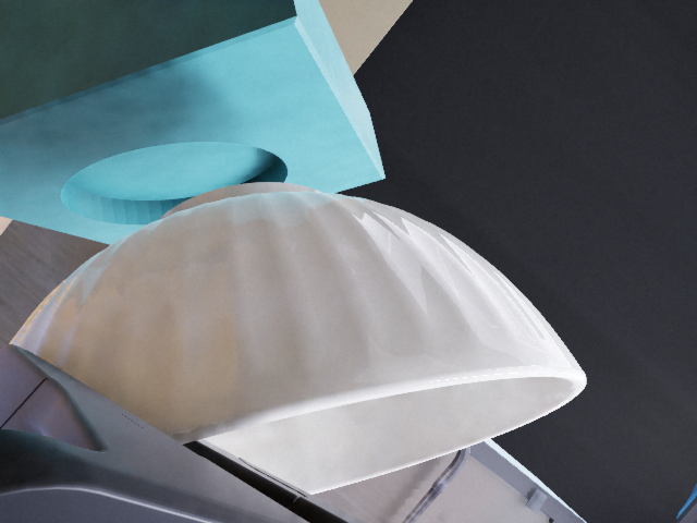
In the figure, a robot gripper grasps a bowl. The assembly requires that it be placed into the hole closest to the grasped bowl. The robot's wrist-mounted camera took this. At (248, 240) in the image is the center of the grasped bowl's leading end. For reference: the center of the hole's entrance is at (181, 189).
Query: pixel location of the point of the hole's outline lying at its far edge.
(190, 221)
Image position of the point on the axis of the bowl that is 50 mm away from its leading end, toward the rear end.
(281, 413)
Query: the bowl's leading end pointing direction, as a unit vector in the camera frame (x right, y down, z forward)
[-0.24, -0.87, 0.42]
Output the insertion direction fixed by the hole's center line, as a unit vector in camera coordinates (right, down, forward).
[-0.22, -0.96, 0.18]
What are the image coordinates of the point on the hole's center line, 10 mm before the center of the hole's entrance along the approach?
(185, 215)
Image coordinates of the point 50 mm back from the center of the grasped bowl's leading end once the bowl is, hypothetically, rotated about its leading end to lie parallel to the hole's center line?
(282, 417)
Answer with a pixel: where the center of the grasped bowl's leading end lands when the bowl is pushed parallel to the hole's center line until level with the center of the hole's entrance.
(226, 128)
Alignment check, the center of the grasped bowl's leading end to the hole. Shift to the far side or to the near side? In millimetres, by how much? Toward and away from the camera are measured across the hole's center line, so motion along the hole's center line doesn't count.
far side, 45.4 mm
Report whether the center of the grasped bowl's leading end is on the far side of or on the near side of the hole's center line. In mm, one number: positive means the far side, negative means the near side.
-45.4
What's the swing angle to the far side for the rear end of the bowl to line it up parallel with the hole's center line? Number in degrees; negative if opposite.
15
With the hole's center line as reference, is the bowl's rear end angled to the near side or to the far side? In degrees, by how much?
near side, 15°
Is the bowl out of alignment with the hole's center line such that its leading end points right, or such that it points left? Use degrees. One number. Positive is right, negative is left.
1
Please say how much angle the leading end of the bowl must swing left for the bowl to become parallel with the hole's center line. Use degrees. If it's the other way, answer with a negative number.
1
